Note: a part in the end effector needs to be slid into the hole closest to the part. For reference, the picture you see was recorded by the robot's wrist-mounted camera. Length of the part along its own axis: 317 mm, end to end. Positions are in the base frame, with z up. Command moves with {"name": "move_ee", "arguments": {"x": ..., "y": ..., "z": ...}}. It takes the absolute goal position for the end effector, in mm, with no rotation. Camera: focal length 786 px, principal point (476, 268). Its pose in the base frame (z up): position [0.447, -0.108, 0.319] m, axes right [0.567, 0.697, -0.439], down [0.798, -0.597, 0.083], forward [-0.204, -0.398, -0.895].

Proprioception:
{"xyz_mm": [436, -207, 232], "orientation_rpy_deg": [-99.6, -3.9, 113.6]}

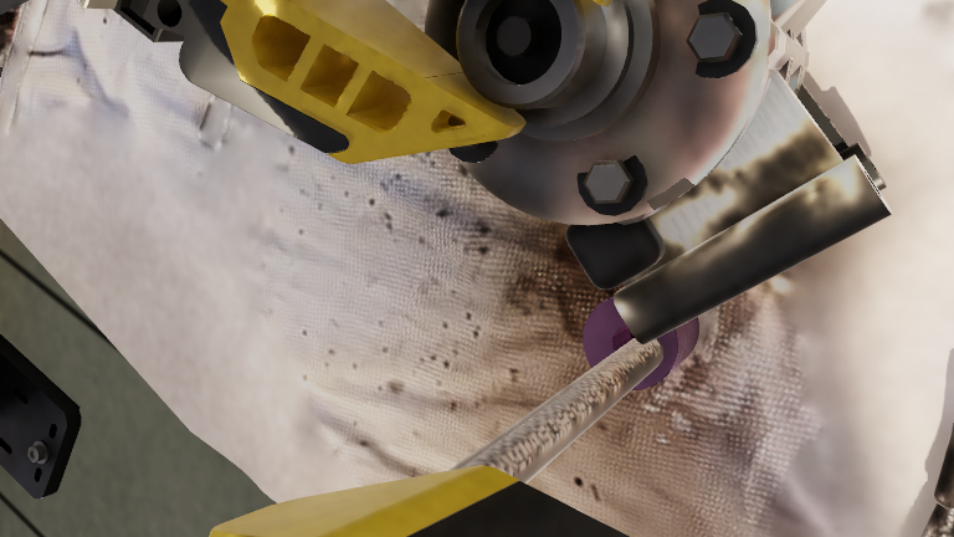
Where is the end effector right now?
[436, -207, 232]

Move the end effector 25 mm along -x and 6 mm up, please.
{"name": "move_ee", "arguments": {"x": 411, "y": -207, "z": 238}}

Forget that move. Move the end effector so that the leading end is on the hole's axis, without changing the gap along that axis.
{"name": "move_ee", "arguments": {"x": 430, "y": -219, "z": 232}}
